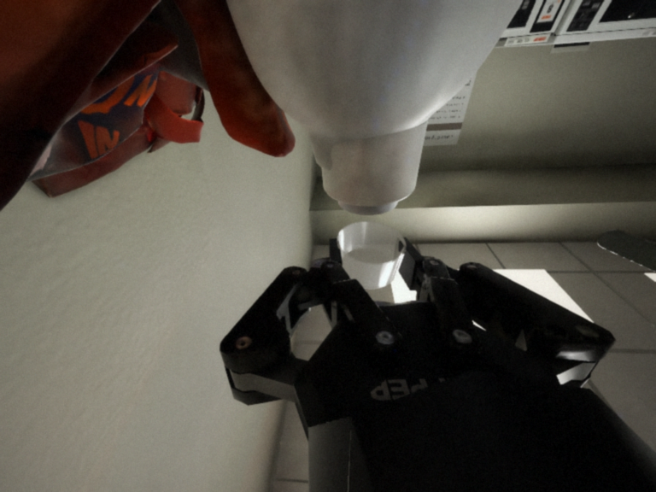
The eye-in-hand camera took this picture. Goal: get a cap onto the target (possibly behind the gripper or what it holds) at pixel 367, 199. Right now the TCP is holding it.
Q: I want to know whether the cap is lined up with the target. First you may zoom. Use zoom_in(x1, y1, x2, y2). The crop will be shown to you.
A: zoom_in(290, 160, 420, 290)
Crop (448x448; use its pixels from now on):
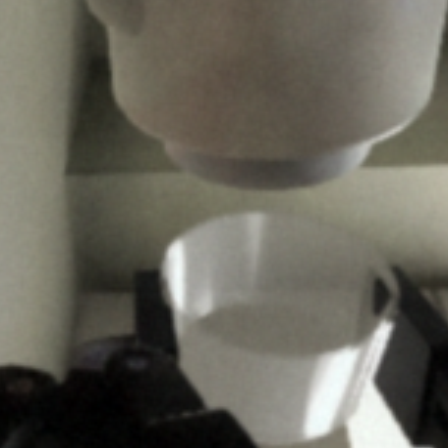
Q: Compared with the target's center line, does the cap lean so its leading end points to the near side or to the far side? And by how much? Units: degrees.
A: 1° to the near side
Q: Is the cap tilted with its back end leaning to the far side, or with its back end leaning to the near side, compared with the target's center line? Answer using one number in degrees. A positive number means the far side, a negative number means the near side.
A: 1
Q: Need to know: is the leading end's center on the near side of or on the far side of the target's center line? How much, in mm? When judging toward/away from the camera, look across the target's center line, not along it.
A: 17.9 mm to the near side
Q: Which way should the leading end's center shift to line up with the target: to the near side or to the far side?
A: far side
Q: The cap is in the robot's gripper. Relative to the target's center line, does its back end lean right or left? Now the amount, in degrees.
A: 4° left
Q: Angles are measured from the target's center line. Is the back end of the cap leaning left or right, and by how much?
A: Left, 4°
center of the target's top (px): (265, 137)
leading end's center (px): (278, 276)
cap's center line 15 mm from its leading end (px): (269, 331)
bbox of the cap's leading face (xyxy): [161, 209, 399, 359]
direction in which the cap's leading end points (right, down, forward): [0.00, -0.76, -0.65]
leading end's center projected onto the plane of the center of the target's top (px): (284, 185)
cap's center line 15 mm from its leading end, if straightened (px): (274, 332)
